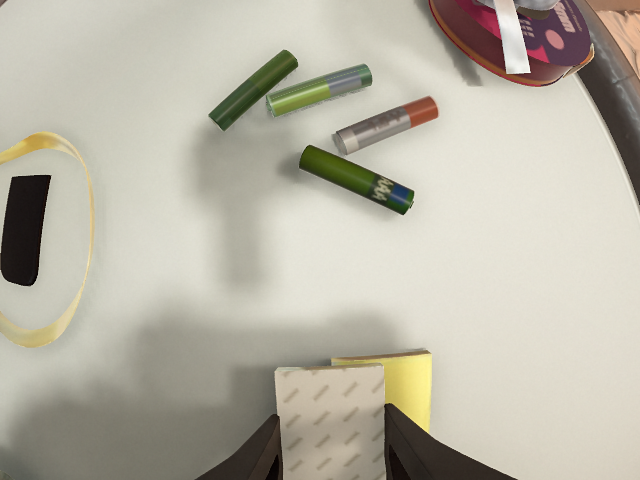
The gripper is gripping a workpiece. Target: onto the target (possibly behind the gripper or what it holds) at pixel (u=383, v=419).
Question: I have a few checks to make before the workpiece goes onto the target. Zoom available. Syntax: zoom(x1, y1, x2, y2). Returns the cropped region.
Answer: zoom(180, 130, 530, 480)
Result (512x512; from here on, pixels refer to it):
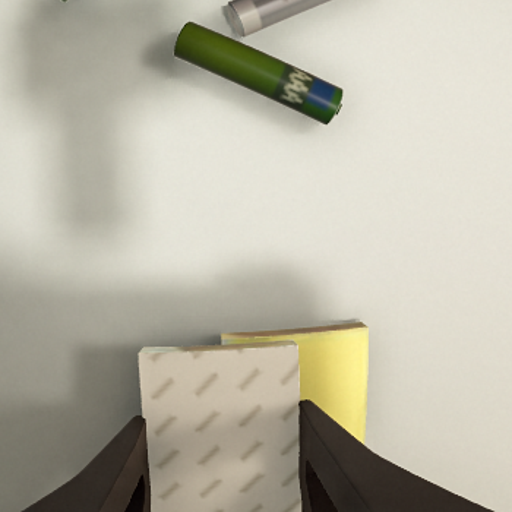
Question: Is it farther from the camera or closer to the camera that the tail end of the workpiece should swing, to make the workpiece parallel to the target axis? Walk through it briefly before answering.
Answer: Leading end at [223, 440]
10 mm back along its center line: [223, 455]
If it were straight, that would be at [223, 460]
The difference has a component of 4.2 px closer to the camera
At about 3.61 px/mm, that's 4.2 / 3.61 = 1.2 mm
Its tail end leans asin(1.2 / 10) = 7° that way, so its leading end points farther from the camera
=> Farther
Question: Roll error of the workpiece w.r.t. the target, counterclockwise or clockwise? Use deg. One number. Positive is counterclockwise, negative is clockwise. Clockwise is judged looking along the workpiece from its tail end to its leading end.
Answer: 1
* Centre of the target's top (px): [297, 423]
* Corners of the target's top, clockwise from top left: [220, 341], [368, 329], [361, 487], [227, 501]
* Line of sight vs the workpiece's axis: 22°
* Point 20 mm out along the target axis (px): [311, 460]
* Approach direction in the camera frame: [0.02, 0.10, 1.00]
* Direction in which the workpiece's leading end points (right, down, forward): [0.02, 0.21, 0.98]
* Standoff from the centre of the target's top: 7.7 mm
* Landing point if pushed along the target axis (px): [222, 426]
